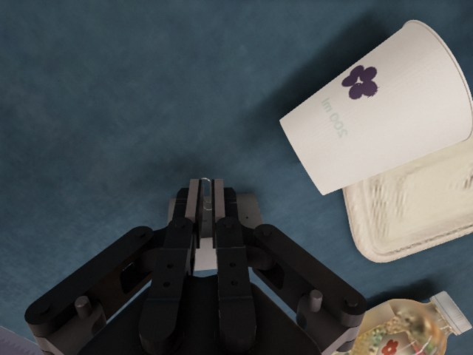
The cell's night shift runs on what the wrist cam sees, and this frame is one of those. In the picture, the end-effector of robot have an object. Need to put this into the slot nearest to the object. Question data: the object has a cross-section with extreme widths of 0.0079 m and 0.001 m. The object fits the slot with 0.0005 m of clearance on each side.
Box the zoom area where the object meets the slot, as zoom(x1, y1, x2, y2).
zoom(160, 140, 260, 240)
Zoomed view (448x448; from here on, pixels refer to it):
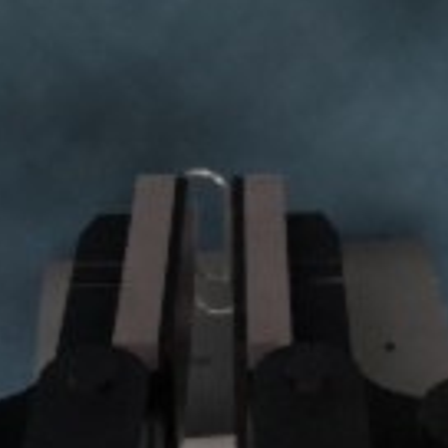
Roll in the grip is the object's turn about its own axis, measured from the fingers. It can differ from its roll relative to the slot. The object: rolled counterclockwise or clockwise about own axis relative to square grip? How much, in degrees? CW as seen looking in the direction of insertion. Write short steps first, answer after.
Across its leading end, its midline runs from (193,307) to (235,316)
Square in the fingers, that would run from (192,312) to (236,311)
So it's rolled about 16° clockwise
Answer: clockwise, 16 degrees
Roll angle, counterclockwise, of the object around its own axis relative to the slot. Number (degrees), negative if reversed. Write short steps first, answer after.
Across its leading end, its midline runs from (193,307) to (235,316)
Matched to the slot, that would run from (192,313) to (236,310)
So it's rolled about 20° clockwise
Answer: -20
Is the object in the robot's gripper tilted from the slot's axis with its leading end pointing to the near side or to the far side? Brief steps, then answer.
Leading end at (214,311)
20 mm back along its center line: (209,216)
If it were straight, that would be at (208,197)
The difference has a component of 16.3 px to the near side
At about 4.3 px/mm, that's 16.3 / 4.3 = 3.8 mm
Its rear end leans asin(3.8 / 20) = 11° that way, so its leading end points to the far side
Answer: far side
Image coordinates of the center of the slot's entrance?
(182,362)
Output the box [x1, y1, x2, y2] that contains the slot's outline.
[152, 355, 213, 369]
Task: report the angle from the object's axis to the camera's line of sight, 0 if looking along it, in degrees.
40 degrees
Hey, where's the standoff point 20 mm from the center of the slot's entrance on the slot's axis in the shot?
(175,254)
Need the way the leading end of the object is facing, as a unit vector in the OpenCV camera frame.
[-0.03, 0.71, 0.71]
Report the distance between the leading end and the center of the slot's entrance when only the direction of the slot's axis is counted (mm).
9.7 mm
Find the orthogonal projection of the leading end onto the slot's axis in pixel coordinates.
(179,311)
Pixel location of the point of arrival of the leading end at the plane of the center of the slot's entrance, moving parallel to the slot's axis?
(217,362)
